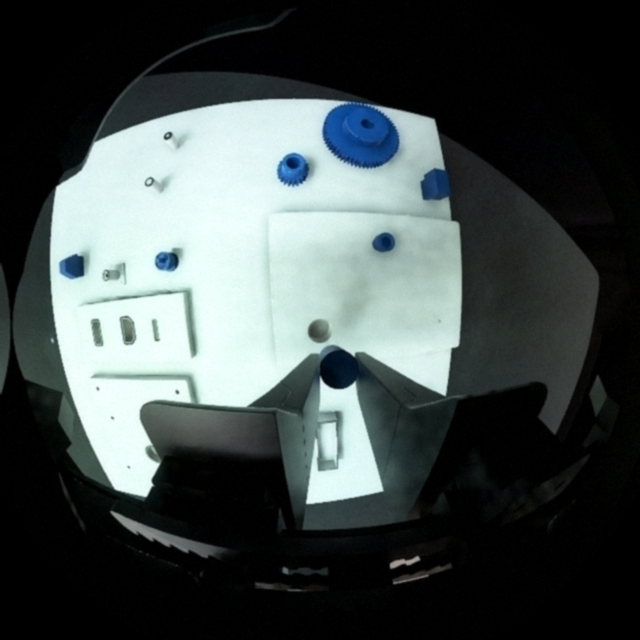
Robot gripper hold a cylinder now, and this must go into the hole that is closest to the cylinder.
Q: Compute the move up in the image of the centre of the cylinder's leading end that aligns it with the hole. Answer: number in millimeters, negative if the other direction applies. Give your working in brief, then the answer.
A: Leading end at [332, 358], hole at [320, 331]
Gap along the axis ≈ 25.4 mm
Pushed straight in, it lands at [325, 347]
Its miss has a component of 16.3 px down in the image
Scale that way ≈ 1.41 px/mm
Offset = 16.3 / 1.41 = 11.6 mm
Answer: 11.6

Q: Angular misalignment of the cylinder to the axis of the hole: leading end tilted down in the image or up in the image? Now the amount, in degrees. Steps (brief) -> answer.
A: Leading end at [332, 358]
30 mm back along its center line: [335, 364]
If it were straight, that would be at [343, 377]
The difference has a component of 12.7 px up in the image
At about 1.93 px/mm, that's 12.7 / 1.93 = 6.6 mm
Its rear end leans asin(6.6 / 30) = 13° that way, so its leading end points down in the image
Answer: down, 13°

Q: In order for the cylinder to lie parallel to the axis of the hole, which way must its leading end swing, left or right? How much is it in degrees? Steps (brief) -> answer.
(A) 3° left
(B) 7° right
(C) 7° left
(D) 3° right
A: Leading end at [332, 358]
30 mm back along its center line: [335, 364]
If it were straight, that would be at [343, 377]
The difference has a component of 7.7 px left
At about 2.03 px/mm, that's 7.7 / 2.03 = 3.8 mm
Its rear end leans asin(3.8 / 30) = 7° that way, so its leading end points right
Answer: C
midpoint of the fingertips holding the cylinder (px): [333, 364]
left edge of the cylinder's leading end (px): [318, 358]
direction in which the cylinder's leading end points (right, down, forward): [-0.01, 0.06, 1.00]
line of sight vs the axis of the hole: 14°
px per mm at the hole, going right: 1.5
